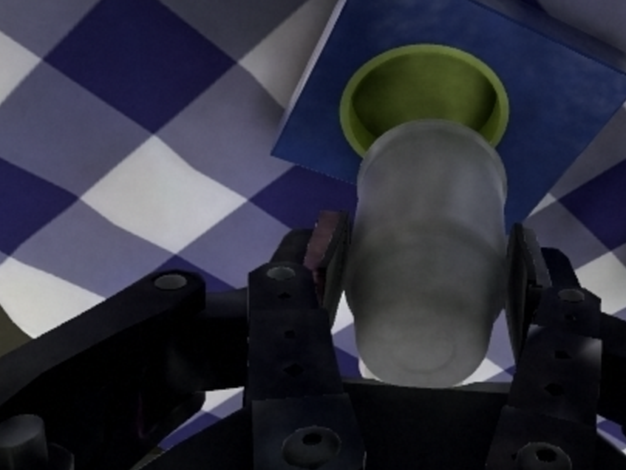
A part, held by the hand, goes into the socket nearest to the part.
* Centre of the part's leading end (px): (432, 186)
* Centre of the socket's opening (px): (425, 116)
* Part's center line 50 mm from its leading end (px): (425, 288)
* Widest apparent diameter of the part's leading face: 149 px
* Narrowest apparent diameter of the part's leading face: 130 px
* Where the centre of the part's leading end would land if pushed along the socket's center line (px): (431, 149)
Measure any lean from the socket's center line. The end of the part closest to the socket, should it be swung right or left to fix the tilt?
It should be swung left.
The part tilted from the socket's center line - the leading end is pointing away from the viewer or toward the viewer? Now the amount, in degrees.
Away, 15°
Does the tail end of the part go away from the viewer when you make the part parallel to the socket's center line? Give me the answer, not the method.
Yes
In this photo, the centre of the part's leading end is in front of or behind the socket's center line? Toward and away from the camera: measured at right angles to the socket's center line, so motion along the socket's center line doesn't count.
Behind
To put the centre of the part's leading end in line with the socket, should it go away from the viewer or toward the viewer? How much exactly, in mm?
Toward, 14 mm
